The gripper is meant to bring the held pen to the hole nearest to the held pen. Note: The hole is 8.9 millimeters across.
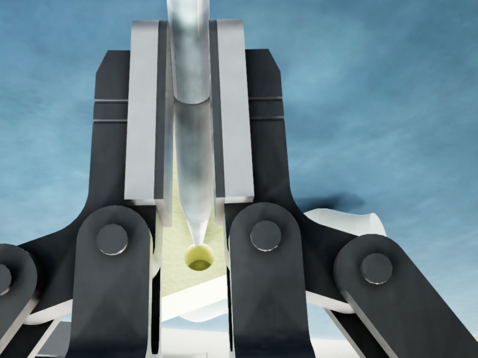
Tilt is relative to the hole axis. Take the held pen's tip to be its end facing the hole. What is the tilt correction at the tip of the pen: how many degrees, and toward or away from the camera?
15° away from the camera

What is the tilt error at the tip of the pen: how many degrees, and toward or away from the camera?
15° toward the camera

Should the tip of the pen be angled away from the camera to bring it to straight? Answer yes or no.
yes

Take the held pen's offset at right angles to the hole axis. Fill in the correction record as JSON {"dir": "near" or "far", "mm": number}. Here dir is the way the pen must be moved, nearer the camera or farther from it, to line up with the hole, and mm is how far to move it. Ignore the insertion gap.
{"dir": "near", "mm": 4.3}

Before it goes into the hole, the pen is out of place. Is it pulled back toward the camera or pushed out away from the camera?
Pushed out
